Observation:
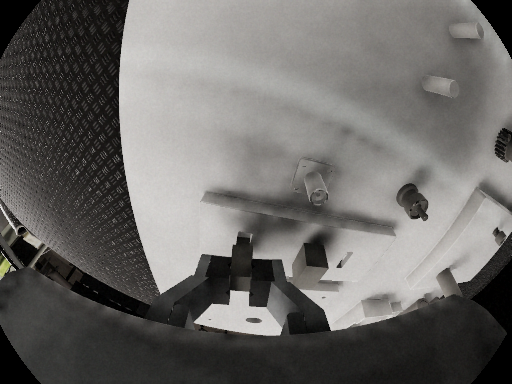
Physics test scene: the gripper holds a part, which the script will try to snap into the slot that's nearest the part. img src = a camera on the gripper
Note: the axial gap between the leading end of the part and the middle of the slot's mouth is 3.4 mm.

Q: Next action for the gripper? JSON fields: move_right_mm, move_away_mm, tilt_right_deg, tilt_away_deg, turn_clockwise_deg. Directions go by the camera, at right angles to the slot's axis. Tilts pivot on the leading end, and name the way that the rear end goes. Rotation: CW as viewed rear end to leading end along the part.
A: {"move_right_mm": -0.5, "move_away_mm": -1.7, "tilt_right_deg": -3, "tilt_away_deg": 14, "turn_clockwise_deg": 6}
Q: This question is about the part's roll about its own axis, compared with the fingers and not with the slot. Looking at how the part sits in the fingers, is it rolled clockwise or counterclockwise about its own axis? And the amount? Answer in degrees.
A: 0 degrees
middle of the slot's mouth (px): [242, 244]
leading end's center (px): [242, 251]
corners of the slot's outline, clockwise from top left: [238, 231], [252, 234], [246, 256], [234, 253]
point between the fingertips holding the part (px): [241, 266]
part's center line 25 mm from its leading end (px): [240, 283]
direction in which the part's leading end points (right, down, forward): [-0.01, -0.33, 0.94]
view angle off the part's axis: 36 degrees
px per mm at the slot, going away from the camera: 1.2
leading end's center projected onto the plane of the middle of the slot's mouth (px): [243, 246]
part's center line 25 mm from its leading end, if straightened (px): [236, 290]
